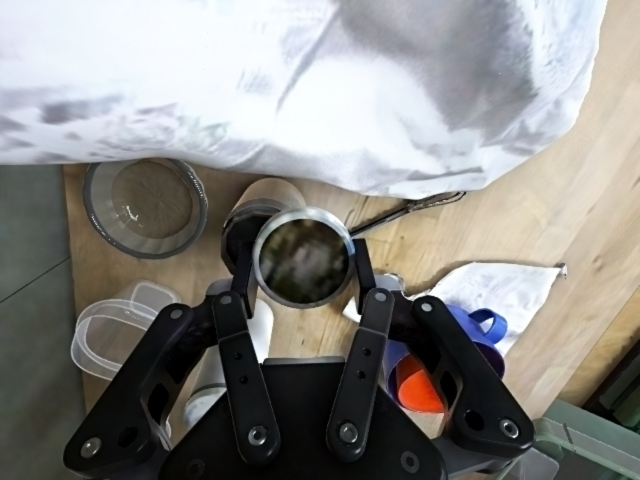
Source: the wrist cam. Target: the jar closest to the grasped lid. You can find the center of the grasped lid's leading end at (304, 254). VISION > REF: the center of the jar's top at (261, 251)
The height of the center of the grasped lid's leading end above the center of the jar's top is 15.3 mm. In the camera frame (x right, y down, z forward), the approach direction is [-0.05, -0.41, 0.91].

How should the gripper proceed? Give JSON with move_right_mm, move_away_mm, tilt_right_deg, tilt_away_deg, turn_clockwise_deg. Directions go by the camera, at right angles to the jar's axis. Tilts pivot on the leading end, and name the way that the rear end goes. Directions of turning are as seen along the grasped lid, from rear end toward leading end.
{"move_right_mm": -24.2, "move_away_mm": 9.3, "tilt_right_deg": 0, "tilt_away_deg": 6, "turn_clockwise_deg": 0}
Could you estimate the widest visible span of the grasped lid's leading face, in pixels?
99
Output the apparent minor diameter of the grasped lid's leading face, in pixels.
93
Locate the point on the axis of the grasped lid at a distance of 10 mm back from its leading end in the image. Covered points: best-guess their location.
(304, 261)
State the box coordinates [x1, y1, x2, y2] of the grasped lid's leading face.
[254, 205, 352, 299]
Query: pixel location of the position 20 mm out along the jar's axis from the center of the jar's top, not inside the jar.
(257, 268)
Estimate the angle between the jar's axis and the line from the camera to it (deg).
27.4
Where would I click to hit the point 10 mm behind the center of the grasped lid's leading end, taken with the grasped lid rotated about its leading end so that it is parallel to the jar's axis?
(304, 263)
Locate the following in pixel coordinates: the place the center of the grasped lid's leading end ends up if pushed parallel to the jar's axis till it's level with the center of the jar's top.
(304, 243)
